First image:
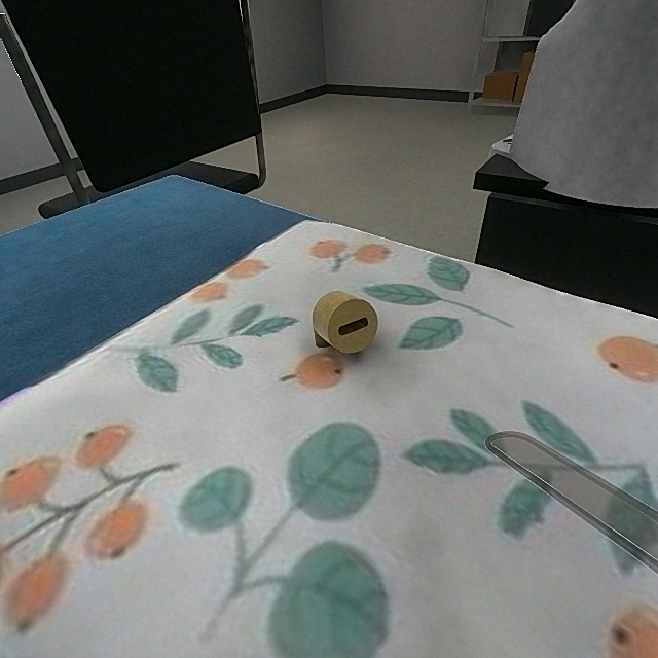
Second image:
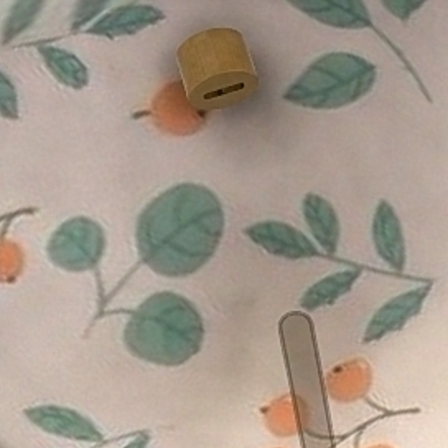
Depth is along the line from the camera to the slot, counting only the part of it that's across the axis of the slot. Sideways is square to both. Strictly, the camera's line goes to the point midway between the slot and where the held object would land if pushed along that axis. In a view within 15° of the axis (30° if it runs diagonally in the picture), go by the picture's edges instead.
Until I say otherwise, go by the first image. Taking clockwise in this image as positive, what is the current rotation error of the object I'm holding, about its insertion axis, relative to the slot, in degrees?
+8.2°
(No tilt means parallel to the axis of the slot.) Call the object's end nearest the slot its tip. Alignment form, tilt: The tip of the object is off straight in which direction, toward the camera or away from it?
The tip is off straight by 9.4° away from the camera.
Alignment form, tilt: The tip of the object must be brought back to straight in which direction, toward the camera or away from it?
The tip must be brought back 9.4° toward the camera.
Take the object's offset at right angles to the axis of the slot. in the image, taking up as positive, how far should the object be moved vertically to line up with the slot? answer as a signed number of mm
+4 mm
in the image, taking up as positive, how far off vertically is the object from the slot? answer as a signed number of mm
-4 mm
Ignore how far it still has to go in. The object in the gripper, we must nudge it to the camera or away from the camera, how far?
To the camera, 5 mm.
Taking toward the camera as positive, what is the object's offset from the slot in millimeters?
-5 mm
